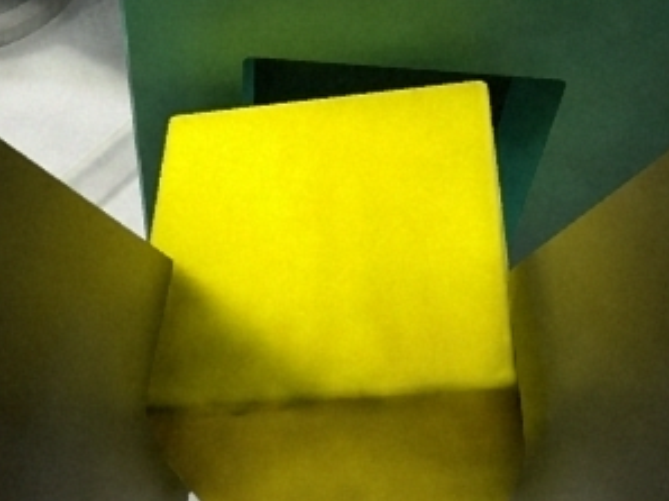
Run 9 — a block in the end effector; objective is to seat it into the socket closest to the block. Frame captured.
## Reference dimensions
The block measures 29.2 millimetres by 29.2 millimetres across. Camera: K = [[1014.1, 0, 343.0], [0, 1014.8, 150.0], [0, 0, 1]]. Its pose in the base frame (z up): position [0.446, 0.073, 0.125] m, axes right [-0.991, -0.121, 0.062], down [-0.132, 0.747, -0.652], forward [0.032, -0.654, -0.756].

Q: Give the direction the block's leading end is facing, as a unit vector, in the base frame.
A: [0.11, -0.99, 0.03]
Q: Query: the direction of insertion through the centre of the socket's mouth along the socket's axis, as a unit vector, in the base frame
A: [0.10, -0.99, 0.00]
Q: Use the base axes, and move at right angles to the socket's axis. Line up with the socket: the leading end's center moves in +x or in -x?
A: -x
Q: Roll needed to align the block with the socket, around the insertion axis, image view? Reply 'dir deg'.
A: cw 15
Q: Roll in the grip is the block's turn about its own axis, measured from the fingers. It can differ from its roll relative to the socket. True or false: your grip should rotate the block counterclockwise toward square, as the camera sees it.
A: False
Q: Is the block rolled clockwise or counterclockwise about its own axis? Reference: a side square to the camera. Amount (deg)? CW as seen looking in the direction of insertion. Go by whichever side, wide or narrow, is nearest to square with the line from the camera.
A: Counterclockwise, 11°
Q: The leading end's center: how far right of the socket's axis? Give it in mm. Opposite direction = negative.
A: -3.6
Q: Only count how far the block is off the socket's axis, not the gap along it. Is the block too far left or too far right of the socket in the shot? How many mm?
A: Left, 3.6 mm
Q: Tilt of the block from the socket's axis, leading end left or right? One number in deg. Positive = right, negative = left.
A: 0
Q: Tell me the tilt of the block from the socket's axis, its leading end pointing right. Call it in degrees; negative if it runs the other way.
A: 0
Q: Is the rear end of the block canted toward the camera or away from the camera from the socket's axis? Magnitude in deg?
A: Away, 2°
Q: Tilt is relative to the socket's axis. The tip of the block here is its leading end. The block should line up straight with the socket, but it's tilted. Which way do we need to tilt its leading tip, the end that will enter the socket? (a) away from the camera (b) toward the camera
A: a
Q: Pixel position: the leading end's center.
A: (352, 191)
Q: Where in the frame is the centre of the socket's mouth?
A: (388, 172)
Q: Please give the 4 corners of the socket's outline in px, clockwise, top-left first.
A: (242, 56), (568, 80), (503, 264), (241, 247)
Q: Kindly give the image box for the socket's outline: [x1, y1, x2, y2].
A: [241, 56, 568, 264]
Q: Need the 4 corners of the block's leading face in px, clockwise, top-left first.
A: (168, 113), (486, 76), (507, 256), (249, 279)
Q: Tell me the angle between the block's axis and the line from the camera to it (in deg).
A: 53°
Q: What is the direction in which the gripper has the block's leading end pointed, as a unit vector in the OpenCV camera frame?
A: [0.01, -0.78, 0.63]
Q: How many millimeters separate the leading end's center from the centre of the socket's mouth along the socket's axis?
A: 2.6 mm
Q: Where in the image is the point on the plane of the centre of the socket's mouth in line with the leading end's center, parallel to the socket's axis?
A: (352, 171)
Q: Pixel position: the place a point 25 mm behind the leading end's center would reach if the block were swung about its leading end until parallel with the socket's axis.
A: (348, 422)
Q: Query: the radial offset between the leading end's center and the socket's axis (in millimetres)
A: 3.6 mm
